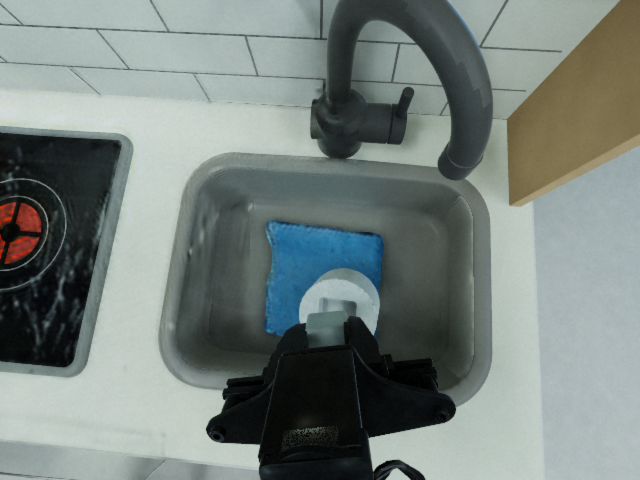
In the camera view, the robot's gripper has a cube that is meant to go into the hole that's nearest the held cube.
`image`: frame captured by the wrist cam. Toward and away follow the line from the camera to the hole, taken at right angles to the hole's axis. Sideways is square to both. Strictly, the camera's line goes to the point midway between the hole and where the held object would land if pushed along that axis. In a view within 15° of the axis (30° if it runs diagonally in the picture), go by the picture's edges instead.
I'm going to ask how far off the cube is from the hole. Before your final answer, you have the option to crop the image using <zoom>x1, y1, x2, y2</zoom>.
<zoom>310, 280, 410, 380</zoom>
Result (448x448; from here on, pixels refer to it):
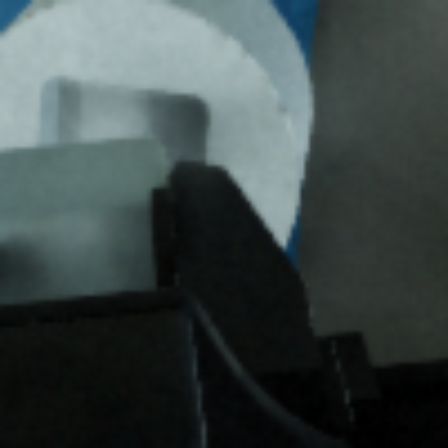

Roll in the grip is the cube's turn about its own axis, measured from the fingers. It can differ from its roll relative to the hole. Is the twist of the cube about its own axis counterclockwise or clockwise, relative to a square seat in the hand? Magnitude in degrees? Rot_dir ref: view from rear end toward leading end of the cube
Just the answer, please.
1.2 degrees clockwise

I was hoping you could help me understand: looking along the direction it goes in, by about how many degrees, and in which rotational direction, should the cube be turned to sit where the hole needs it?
9.9° clockwise

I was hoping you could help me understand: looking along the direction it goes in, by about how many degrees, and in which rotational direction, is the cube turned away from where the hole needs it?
9.9° counterclockwise

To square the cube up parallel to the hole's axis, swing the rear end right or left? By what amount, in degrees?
11.3 degrees left

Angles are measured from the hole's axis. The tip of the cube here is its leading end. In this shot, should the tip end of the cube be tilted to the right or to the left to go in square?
It should be tilted to the right.

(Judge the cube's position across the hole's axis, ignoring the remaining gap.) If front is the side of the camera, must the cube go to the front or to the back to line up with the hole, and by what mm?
To the back, 3.7 mm.

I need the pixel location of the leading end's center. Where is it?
[84, 220]

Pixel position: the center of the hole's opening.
[119, 167]

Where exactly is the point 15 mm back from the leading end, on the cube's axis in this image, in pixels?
[83, 271]

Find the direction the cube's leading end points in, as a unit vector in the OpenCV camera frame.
[0.04, -0.18, 0.98]

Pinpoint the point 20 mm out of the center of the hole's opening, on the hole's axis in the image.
[94, 216]

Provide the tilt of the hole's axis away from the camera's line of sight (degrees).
23.3

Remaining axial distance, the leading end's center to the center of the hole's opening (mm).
30.3 mm

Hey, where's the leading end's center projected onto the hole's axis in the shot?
[80, 245]

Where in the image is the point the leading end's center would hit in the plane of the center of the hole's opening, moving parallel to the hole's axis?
[123, 145]
